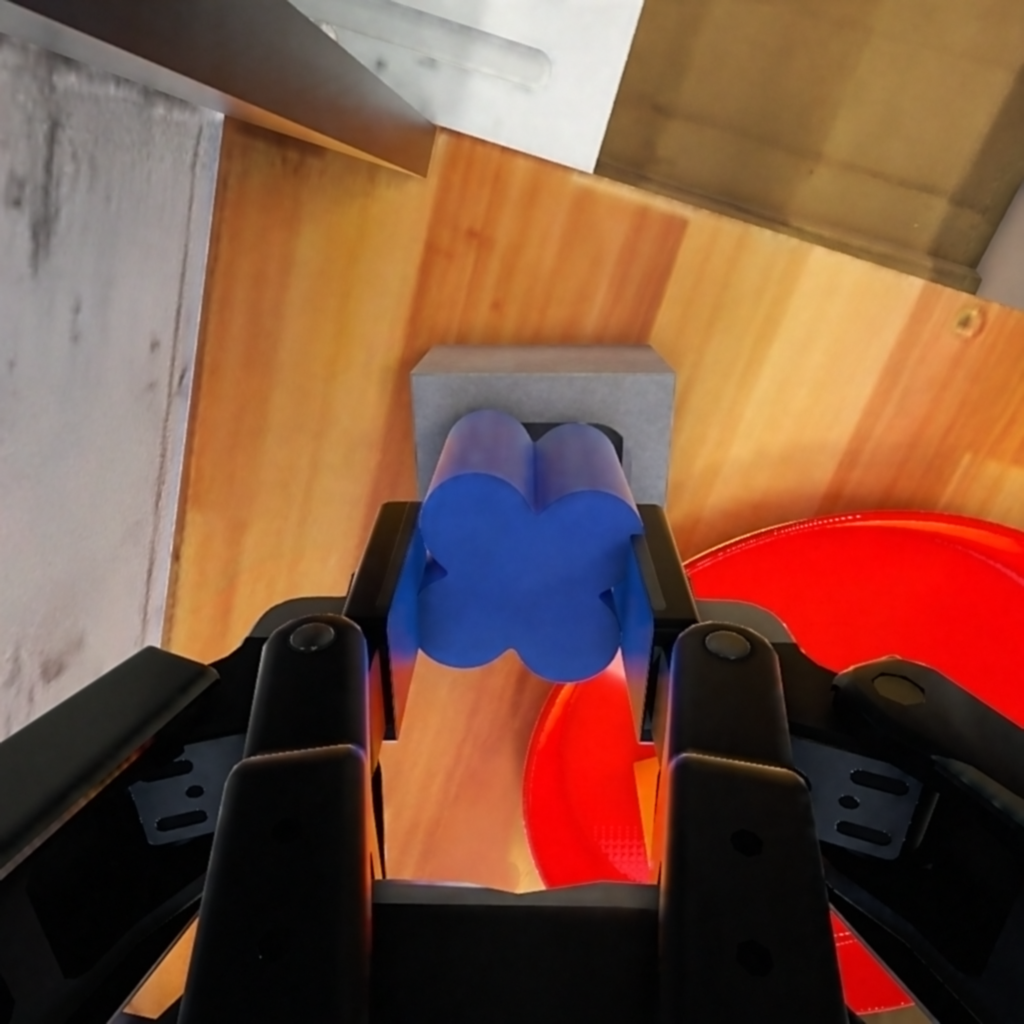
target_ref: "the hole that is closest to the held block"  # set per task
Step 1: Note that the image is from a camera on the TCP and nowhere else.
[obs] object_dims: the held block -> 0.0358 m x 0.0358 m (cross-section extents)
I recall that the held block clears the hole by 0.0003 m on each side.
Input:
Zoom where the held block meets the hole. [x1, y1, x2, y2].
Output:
[330, 350, 710, 730]
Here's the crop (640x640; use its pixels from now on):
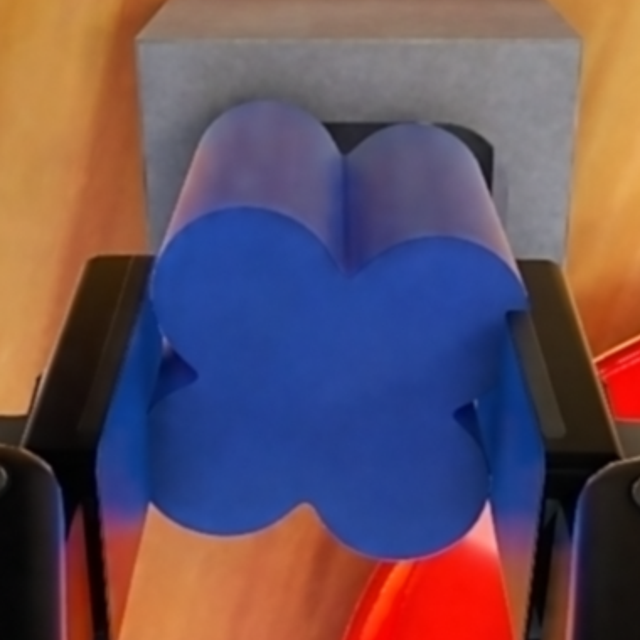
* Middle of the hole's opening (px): (364, 258)
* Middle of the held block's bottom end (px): (327, 248)
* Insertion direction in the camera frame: [0.03, -0.37, 0.93]
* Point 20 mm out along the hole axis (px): (366, 321)
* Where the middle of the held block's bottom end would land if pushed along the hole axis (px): (328, 236)

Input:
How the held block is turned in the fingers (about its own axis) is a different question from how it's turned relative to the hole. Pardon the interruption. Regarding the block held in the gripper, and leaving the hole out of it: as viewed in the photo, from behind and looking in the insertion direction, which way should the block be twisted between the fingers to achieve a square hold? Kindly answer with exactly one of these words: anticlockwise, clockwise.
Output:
anticlockwise

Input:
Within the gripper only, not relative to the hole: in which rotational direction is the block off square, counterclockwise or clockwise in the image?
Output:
Clockwise

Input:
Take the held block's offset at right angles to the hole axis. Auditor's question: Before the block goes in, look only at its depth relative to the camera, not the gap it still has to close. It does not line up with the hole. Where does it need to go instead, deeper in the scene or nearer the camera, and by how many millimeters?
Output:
Deeper in the scene, 3.0 mm

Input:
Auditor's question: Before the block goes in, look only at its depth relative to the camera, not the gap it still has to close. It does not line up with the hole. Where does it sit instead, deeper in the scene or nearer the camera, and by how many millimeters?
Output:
Nearer the camera, 3.0 mm

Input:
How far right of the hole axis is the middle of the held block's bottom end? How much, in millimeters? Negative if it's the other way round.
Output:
-4.7

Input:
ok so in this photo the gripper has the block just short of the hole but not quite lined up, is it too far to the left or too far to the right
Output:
too far to the left

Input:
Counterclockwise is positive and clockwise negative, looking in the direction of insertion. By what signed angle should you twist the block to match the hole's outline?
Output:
+9°

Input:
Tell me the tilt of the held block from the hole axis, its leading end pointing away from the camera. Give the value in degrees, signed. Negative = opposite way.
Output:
-1
